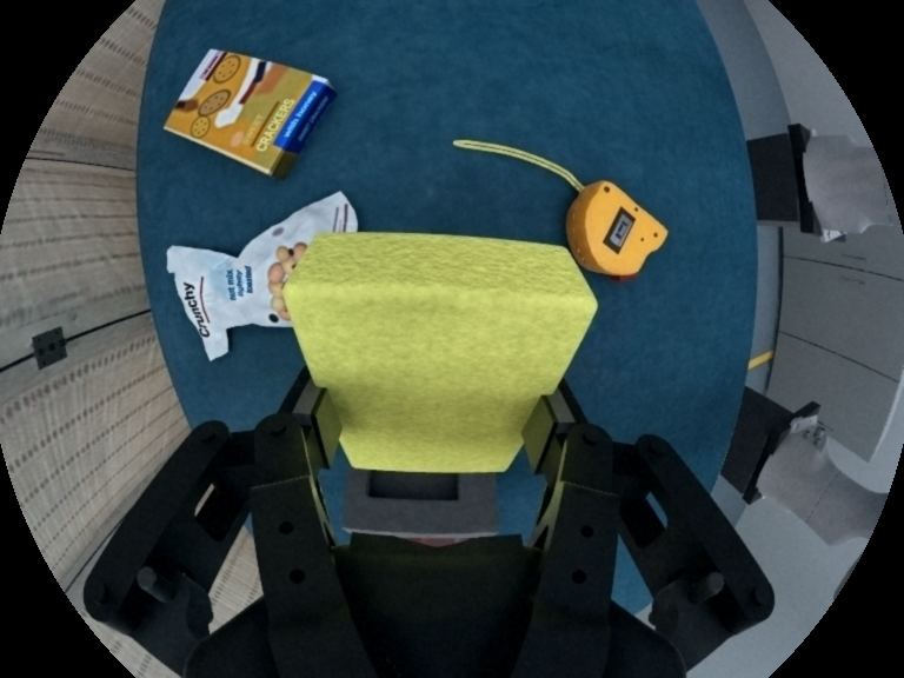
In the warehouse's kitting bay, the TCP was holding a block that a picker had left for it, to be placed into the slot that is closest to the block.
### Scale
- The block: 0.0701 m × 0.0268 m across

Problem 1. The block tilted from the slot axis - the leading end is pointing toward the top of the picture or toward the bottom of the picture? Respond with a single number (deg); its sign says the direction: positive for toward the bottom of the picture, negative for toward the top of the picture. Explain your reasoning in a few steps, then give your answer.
Leading end at [429, 447]
50 mm back along its center line: [434, 383]
If it were straight, that would be at [434, 388]
The difference has a component of 5.1 px toward the top of the picture
At about 2.53 px/mm, that's 5.1 / 2.53 = 2.0 mm
Its rear end leans asin(2.0 / 50) = 2° that way, so its leading end points toward the bottom of the picture
=> 2
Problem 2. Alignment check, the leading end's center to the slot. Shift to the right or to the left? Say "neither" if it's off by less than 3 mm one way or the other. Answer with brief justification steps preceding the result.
Leading end at [429, 447], slot at [412, 481]
Gap along the axis ≈ 112.8 mm
Pushed straight in, it lands at [425, 500]
Its miss has a component of 13.6 px to the right
Scale that way ≈ 1.28 px/mm
Offset = 13.6 / 1.28 = 10.6 mm
=> left
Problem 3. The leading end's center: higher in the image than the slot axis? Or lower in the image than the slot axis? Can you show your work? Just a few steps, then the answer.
Leading end at [429, 447], slot at [412, 481]
Gap along the axis ≈ 112.8 mm
Pushed straight in, it lands at [425, 500]
Its miss has a component of 18.6 px toward the bottom of the picture
Scale that way ≈ 1.19 px/mm
Offset = 18.6 / 1.19 = 15.6 mm
=> lower
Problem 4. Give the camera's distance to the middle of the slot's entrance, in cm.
26.1 cm
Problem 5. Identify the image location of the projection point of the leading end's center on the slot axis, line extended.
[408, 416]
